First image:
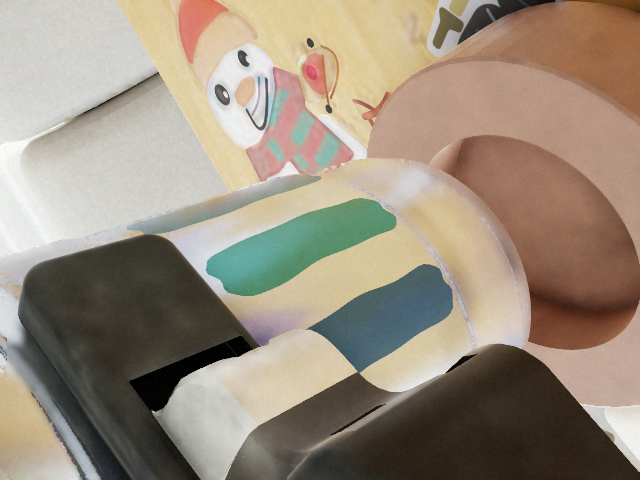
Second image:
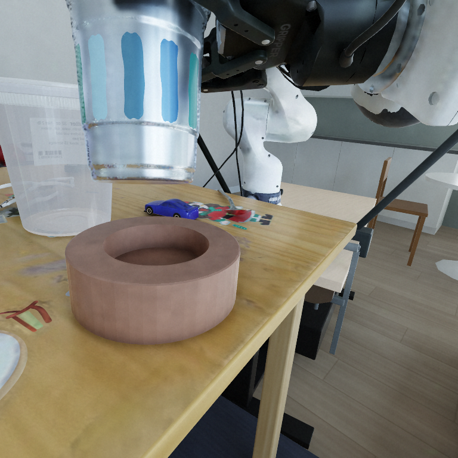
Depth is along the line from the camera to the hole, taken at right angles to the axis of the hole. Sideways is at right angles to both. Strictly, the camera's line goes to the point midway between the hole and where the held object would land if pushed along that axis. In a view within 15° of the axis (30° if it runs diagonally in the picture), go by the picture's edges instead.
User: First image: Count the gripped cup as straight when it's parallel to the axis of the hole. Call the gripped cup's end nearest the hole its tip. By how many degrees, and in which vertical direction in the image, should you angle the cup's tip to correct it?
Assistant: 6° up

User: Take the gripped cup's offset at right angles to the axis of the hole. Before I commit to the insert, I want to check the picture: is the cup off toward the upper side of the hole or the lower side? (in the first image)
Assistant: It's off toward the upper side in the picture.

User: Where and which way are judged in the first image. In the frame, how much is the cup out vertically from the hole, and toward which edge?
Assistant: 12.1 mm, toward the top edge

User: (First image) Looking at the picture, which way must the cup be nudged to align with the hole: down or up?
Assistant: Down

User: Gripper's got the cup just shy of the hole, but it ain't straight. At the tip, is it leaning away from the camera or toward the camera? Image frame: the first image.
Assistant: Away
